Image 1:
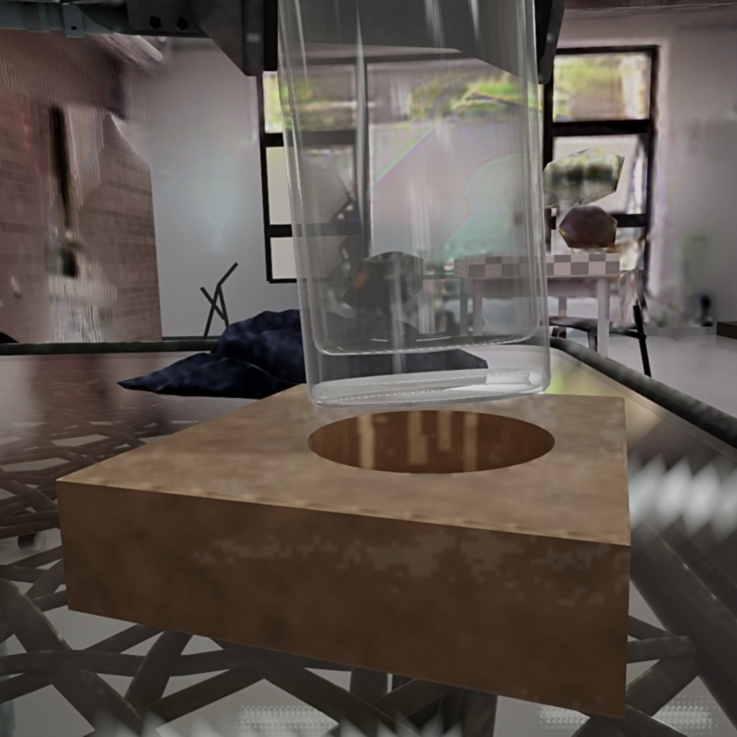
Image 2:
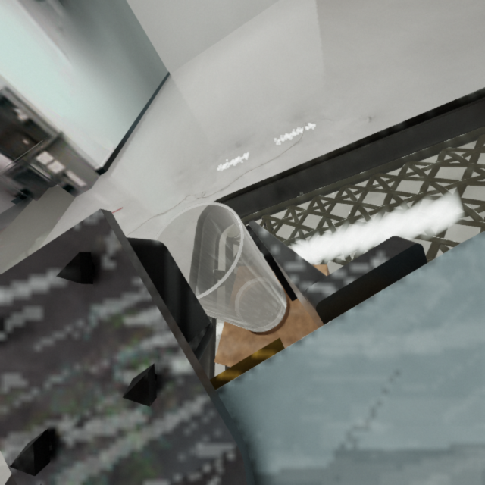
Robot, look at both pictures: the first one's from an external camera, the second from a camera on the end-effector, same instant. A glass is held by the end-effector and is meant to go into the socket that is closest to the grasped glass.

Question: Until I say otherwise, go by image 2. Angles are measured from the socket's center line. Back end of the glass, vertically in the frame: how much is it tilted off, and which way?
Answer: 7°, down
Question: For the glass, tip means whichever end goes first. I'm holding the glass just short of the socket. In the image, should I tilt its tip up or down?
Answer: Down
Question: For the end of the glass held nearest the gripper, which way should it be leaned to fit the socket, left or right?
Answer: left
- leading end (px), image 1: (428, 397)
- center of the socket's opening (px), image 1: (428, 436)
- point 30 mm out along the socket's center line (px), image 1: (427, 301)
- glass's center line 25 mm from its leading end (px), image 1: (420, 284)
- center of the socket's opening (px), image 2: (263, 306)
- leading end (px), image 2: (260, 303)
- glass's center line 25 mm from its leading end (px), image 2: (251, 296)
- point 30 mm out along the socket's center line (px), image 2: (251, 295)
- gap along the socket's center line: 9 mm
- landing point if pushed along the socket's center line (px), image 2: (263, 306)
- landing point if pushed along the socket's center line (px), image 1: (428, 436)
